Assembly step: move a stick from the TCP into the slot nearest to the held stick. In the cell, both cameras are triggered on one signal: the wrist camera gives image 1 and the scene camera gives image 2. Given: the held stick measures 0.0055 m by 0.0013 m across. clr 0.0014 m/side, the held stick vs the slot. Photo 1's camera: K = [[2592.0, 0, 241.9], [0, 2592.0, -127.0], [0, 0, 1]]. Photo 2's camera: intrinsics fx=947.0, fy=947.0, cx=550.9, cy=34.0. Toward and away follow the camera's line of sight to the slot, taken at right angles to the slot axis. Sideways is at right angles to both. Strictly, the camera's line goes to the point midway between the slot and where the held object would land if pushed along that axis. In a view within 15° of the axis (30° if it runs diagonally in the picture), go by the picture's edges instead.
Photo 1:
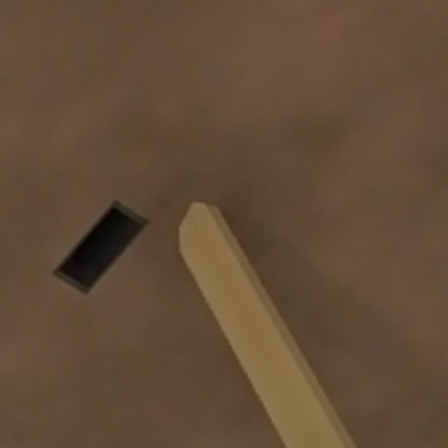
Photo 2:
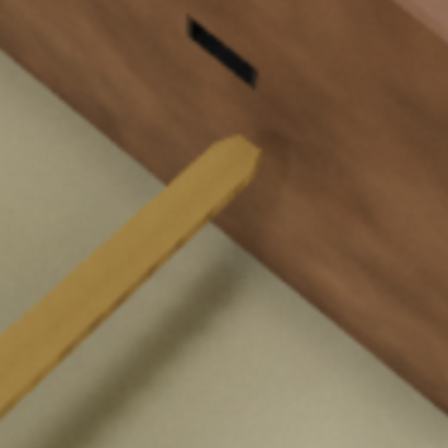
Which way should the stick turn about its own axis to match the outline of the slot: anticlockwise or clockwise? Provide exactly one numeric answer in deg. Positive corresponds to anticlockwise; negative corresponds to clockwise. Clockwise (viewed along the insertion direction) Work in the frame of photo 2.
-17

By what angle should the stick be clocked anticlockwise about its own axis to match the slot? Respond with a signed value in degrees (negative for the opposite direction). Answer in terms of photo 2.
-17
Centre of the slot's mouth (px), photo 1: (100, 247)

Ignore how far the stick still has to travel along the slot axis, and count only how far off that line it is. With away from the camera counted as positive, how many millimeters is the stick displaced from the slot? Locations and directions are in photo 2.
-0.7 mm
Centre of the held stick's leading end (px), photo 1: (191, 216)
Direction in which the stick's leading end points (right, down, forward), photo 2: [0.56, -0.62, 0.55]
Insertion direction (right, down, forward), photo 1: [-0.32, -0.40, 0.86]
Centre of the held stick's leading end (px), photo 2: (250, 145)
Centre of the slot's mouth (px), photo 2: (221, 53)
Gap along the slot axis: 5.1 mm
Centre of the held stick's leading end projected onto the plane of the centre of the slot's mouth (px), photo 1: (175, 189)

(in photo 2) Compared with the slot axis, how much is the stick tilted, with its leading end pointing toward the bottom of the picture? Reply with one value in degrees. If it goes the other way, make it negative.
1

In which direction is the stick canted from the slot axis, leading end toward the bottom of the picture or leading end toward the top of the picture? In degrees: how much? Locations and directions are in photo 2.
Down, 1°
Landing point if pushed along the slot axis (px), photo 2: (284, 112)
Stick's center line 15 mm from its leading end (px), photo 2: (135, 252)

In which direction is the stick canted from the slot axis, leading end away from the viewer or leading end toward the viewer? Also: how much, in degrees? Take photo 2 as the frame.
Toward, 2°
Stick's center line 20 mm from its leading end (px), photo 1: (261, 341)
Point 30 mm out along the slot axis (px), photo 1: (196, 430)

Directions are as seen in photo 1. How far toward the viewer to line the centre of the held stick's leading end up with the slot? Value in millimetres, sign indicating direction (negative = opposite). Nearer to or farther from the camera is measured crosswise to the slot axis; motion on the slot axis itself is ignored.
-1.6

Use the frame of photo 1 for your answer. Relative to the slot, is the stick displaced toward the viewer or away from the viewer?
Toward the viewer
